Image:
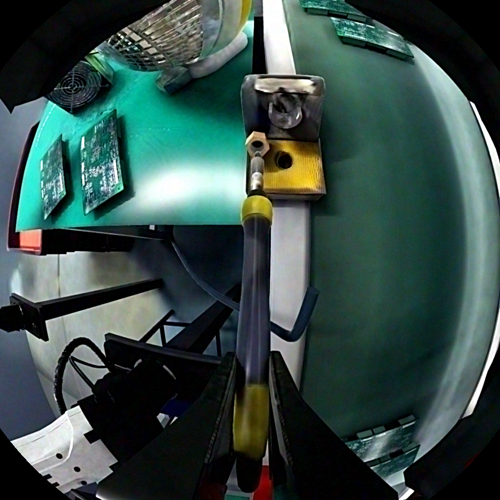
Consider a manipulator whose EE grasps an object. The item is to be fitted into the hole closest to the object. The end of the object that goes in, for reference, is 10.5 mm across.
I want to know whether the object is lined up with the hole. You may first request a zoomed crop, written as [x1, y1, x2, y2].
[220, 100, 320, 200]
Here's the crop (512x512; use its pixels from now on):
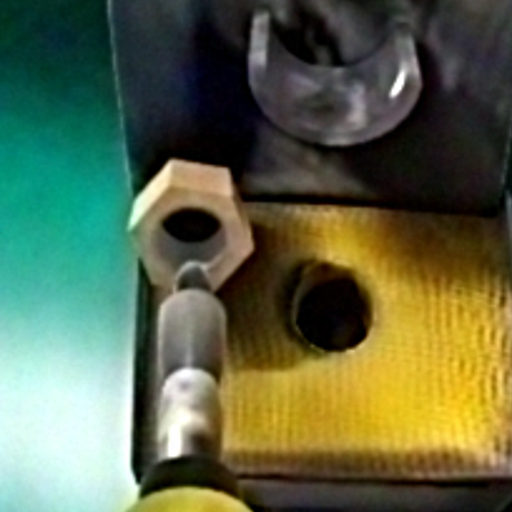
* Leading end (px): (193, 265)
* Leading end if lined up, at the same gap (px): (191, 251)
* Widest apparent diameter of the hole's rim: 72 px
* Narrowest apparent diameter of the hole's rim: 66 px
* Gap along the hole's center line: 7.6 mm
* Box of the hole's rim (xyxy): [155, 206, 227, 272]
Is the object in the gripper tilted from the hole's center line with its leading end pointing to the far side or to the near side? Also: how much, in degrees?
Near side, 14°
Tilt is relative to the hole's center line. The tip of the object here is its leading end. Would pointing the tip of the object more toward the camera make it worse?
Yes
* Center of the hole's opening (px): (191, 240)
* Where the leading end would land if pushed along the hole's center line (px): (193, 253)
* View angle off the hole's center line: 15°
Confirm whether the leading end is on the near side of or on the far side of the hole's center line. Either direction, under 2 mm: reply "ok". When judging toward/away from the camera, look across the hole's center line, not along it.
Far side
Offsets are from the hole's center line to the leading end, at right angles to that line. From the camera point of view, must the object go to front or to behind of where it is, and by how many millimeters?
To front, 2.6 mm
